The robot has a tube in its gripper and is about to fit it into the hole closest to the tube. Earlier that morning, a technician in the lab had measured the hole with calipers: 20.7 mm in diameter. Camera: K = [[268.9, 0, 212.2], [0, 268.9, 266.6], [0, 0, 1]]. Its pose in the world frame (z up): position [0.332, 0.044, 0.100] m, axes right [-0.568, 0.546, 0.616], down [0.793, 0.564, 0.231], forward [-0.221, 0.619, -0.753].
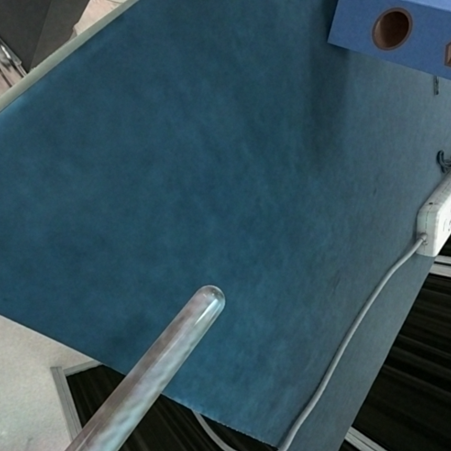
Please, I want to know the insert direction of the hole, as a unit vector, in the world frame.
[-1.00, 0.00, 0.00]

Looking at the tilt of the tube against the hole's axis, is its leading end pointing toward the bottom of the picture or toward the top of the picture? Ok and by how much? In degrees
15° down

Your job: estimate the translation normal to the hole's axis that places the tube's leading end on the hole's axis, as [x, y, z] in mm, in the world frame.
[0.0, -3.0, -2.7]

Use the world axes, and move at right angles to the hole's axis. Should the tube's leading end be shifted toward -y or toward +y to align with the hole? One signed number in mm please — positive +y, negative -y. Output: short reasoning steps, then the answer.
Move to the right ≈ -4.0 mm, along [0.00, 0.66, 0.75]
Move toward the bottom of the picture ≈ -0.5 mm, along [0.00, 0.75, -0.66]
y: -4.0 × 0.66 + -0.5 × 0.75 = -3.0 mm
=> -3.0

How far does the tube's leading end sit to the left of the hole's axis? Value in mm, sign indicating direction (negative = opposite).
-4.0

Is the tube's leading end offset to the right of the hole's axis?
Yes

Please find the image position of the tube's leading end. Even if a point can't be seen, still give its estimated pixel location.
(218, 289)

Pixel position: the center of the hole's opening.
(391, 30)

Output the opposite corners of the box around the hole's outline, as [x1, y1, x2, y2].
[374, 11, 409, 47]

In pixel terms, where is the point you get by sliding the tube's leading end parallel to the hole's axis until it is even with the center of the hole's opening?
(396, 33)

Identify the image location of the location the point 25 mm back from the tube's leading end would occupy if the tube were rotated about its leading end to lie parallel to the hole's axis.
(189, 331)

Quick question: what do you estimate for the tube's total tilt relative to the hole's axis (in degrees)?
15
